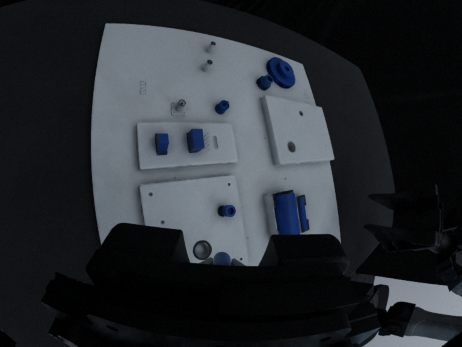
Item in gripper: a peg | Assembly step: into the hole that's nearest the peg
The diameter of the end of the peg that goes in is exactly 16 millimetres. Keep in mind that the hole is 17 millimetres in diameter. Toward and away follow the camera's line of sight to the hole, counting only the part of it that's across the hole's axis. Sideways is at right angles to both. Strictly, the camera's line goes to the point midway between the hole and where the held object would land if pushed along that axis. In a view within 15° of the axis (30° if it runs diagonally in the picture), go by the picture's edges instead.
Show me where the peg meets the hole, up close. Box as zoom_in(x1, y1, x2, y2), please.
zoom_in(150, 210, 250, 310)
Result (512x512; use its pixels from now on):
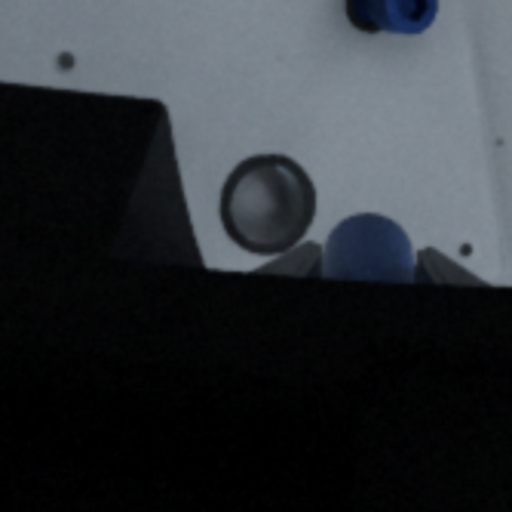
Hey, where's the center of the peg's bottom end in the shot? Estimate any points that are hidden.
(368, 254)
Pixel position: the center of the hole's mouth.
(269, 205)
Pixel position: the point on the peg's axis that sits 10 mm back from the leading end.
(368, 271)
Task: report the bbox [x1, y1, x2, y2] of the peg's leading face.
[323, 212, 412, 295]
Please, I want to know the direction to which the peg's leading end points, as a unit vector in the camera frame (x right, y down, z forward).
[-0.04, 0.11, 0.99]
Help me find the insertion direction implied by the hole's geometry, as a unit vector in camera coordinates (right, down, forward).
[-0.50, 0.17, 0.85]
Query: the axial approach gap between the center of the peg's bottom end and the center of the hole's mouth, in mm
39 mm
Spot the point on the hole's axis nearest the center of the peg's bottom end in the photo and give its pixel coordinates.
(352, 240)
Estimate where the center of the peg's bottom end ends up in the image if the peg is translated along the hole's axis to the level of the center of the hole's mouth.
(283, 217)
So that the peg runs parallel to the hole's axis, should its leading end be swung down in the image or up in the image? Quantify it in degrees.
down, 16°
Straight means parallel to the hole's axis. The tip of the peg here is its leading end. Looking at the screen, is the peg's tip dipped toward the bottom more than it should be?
No
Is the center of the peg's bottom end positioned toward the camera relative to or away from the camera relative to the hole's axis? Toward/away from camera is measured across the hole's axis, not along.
away
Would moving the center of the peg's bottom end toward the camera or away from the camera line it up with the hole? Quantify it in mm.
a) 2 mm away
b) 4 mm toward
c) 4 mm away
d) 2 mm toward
b
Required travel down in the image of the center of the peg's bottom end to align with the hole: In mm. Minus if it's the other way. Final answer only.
-1
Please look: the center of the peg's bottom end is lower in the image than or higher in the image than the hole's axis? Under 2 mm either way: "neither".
neither
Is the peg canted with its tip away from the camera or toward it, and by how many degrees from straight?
Tip away from the camera, 23°
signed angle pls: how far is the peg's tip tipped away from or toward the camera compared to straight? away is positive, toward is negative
+23°
